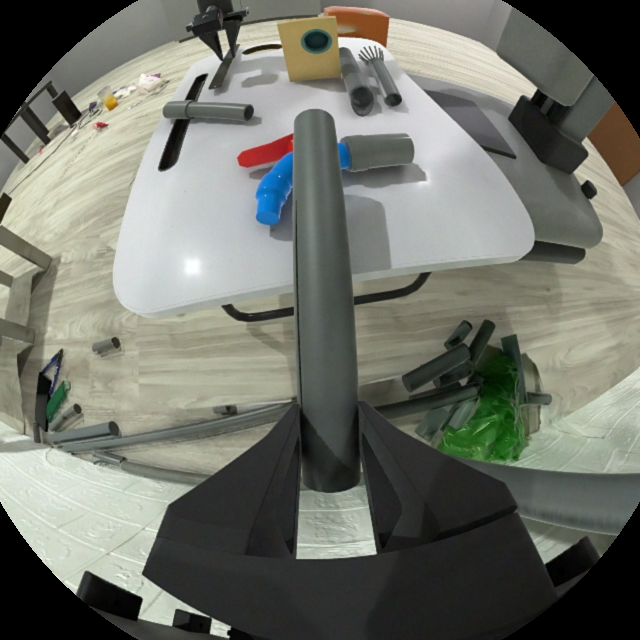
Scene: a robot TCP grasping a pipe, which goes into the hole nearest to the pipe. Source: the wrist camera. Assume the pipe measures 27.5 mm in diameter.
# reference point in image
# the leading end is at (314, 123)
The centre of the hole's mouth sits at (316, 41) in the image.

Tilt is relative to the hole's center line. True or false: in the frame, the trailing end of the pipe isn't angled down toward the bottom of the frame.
False
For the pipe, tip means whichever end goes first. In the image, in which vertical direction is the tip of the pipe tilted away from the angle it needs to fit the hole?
Up
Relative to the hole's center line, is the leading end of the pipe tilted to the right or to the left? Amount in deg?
1° left
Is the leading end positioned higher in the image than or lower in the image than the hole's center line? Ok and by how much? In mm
9.9 mm lower
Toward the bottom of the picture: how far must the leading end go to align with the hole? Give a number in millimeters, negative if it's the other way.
-9.9
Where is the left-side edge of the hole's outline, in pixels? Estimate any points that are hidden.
(303, 41)
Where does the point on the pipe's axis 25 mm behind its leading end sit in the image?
(315, 146)
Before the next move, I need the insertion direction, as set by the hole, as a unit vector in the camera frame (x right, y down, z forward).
[-0.02, -0.97, 0.24]
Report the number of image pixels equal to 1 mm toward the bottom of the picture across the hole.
0.6
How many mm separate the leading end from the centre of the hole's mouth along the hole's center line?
Can't tell exactly from nearly end-on: probably 211 to 251 mm. A side view would help.
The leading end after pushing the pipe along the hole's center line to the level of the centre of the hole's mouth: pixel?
(313, 47)
